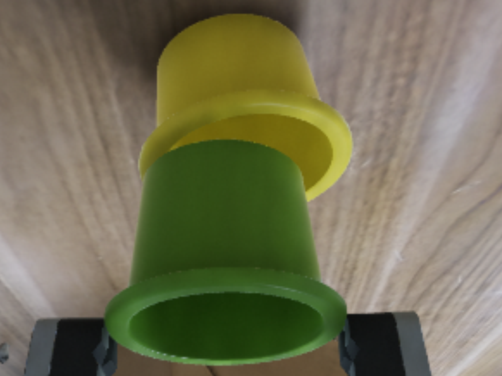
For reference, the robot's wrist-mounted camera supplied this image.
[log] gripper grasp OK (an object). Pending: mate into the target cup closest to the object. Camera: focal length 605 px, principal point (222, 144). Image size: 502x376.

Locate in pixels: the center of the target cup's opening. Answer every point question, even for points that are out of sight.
(247, 169)
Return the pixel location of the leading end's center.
(222, 185)
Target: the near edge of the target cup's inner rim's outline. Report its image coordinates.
(241, 116)
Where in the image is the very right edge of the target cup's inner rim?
(333, 157)
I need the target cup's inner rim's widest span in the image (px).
174
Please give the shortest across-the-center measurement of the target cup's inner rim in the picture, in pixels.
95
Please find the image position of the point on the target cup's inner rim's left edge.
(161, 182)
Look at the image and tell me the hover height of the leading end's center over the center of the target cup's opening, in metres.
0.006
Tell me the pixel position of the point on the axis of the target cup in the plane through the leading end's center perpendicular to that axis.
(250, 188)
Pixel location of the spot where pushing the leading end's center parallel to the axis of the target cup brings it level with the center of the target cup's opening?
(220, 166)
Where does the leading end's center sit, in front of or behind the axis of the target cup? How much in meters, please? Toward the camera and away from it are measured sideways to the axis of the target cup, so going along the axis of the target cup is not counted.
0.004 m in front
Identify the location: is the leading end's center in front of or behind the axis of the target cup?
in front
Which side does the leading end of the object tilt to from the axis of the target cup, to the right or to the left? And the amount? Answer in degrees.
5° right
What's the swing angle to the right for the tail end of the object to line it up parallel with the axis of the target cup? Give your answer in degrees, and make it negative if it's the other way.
5
